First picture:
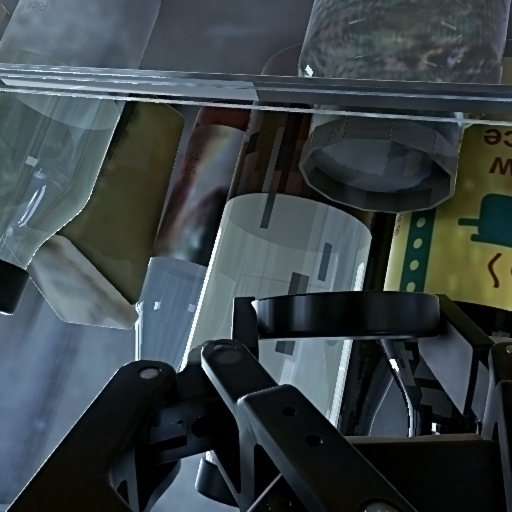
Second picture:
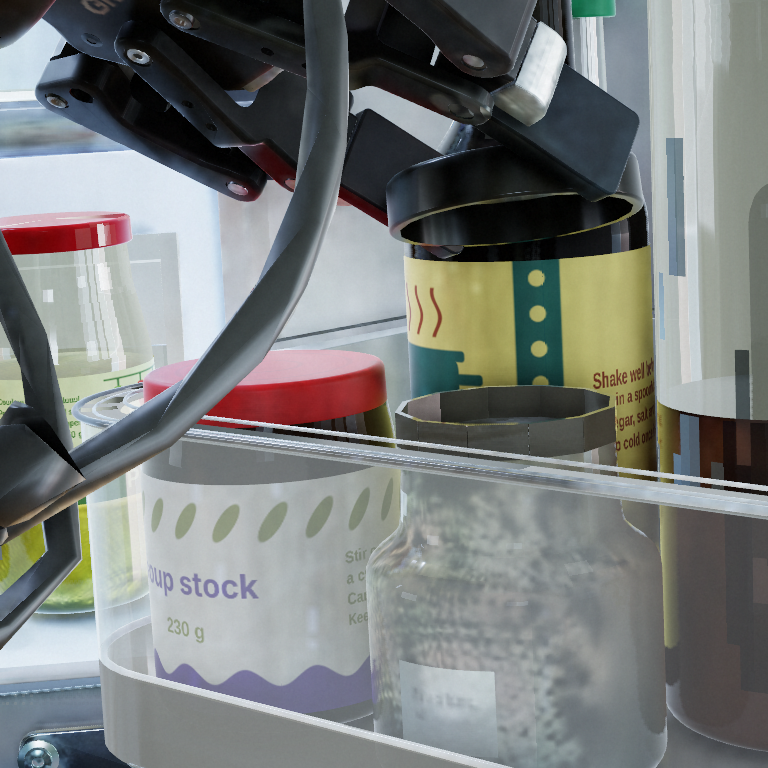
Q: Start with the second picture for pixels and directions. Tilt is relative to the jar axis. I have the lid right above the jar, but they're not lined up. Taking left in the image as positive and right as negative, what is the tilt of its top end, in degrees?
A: 4°
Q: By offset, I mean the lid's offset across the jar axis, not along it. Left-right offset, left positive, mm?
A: -4 mm
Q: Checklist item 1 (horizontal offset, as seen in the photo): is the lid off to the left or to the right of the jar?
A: Right
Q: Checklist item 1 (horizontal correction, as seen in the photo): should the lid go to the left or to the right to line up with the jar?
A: Left
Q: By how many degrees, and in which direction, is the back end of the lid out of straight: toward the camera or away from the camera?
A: 16°, away from the camera
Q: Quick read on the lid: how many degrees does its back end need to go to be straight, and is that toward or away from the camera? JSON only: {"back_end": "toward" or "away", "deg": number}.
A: {"back_end": "toward", "deg": 16}
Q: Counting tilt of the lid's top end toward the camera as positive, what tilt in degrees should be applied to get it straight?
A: 16°
